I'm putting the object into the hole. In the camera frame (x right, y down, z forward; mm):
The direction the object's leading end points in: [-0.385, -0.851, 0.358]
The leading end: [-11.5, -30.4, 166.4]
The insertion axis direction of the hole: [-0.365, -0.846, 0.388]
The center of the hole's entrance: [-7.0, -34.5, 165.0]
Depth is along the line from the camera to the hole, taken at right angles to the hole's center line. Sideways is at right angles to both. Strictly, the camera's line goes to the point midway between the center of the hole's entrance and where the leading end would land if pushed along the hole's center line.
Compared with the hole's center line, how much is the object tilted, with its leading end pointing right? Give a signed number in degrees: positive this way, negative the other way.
-0.9

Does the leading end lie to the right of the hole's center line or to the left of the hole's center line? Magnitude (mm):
6 mm left

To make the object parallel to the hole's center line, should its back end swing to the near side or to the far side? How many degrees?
1.9° to the near side
